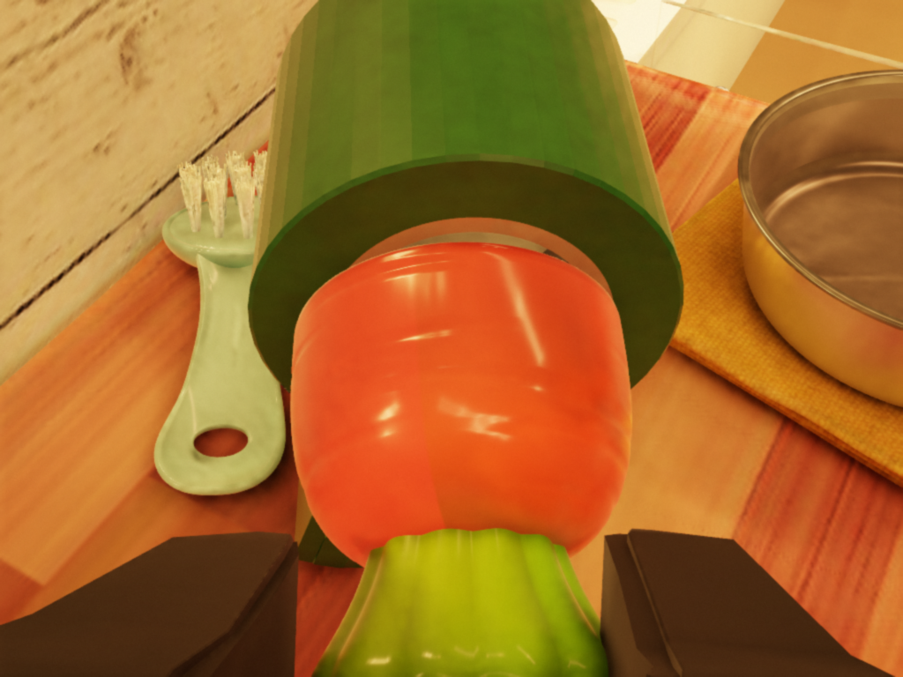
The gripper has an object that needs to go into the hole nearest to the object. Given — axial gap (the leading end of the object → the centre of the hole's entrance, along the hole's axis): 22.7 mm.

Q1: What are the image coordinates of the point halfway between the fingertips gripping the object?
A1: (471, 649)
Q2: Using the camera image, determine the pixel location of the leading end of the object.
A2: (453, 335)
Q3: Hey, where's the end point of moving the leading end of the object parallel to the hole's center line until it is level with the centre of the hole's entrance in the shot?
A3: (446, 201)
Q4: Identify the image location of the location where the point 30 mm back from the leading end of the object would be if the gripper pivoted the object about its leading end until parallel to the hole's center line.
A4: (467, 578)
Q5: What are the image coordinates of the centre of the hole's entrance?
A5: (466, 327)
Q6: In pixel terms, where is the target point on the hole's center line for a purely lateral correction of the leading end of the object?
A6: (475, 456)
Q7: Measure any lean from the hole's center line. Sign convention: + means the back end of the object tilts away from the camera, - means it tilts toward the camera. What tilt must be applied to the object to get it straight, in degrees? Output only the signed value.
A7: -11
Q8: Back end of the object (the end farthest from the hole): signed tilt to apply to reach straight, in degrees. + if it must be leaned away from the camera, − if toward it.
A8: -11°
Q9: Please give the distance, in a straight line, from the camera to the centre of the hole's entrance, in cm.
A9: 14.4 cm
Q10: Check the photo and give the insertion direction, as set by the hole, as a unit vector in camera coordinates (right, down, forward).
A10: [-0.04, -0.76, 0.65]
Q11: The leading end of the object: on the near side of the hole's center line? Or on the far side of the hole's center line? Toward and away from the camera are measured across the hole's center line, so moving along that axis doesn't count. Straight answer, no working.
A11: near side
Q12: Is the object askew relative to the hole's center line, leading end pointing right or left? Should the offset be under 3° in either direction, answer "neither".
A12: neither
